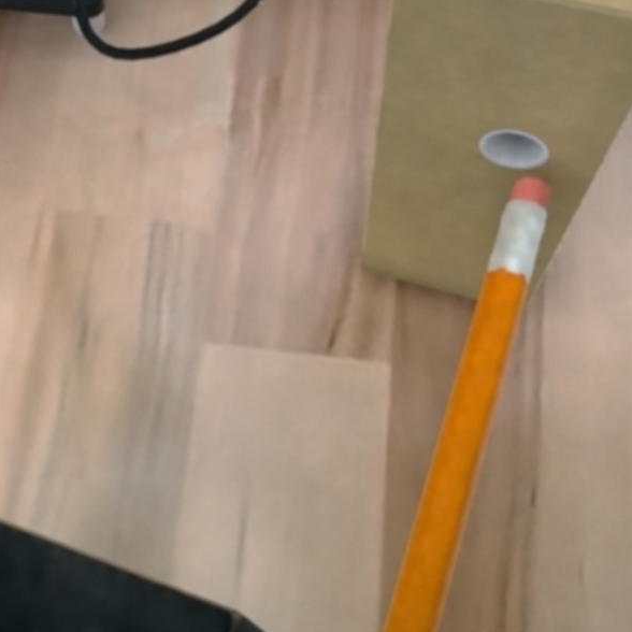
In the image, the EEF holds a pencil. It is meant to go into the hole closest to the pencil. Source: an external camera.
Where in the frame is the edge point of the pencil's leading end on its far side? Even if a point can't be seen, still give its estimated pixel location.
(530, 194)
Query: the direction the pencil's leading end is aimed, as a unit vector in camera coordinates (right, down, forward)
[0.35, -0.85, 0.39]
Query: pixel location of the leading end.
(533, 185)
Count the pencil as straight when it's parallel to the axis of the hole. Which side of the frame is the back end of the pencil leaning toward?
Left
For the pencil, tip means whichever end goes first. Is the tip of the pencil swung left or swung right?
It's swung right.
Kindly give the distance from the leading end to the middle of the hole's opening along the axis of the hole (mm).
3.5
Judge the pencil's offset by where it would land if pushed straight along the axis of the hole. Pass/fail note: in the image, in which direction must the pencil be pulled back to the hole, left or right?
Left
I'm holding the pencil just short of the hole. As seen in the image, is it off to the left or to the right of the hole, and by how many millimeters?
To the right, 4.6 mm
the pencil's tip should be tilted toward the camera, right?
yes
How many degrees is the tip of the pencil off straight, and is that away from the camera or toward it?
2.1°, away from the camera
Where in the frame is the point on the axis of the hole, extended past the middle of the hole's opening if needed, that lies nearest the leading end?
(509, 167)
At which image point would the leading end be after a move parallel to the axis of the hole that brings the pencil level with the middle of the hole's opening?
(537, 168)
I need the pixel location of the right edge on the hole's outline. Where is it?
(544, 156)
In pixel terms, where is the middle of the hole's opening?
(513, 150)
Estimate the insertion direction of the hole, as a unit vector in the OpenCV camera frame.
[0.31, -0.88, 0.36]
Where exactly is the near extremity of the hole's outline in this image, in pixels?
(517, 133)
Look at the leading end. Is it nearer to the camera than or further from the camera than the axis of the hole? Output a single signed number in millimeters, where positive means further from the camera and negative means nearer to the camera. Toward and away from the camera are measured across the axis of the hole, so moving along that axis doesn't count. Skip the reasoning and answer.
4.3
